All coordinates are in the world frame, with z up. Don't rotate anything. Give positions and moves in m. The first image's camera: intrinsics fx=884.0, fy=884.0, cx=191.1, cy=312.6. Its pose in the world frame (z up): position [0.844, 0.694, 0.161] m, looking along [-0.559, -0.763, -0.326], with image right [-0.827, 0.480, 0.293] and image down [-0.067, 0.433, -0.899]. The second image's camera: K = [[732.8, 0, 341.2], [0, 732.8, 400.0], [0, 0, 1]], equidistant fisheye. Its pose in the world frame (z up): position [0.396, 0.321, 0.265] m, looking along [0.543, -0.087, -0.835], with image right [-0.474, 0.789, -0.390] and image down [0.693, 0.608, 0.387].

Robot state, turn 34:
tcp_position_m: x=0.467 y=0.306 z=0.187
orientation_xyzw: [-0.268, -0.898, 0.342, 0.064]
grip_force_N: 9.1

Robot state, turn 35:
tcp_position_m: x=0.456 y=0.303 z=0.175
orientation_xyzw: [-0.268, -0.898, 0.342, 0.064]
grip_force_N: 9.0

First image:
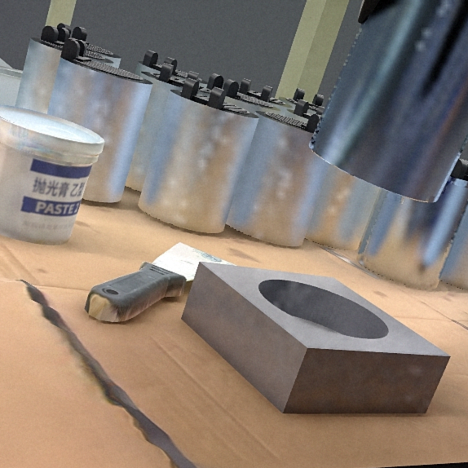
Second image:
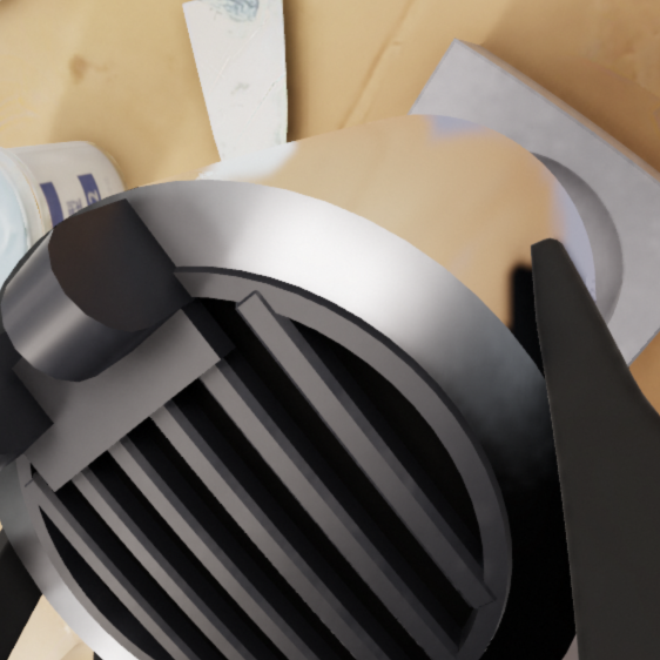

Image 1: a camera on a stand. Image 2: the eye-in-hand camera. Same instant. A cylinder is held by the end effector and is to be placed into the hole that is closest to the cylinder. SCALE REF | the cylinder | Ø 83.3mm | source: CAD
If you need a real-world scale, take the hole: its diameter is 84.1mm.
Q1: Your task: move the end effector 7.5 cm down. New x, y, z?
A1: x=0.456 y=0.303 z=0.100

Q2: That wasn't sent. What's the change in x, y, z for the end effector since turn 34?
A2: x=-0.011 y=-0.003 z=-0.012
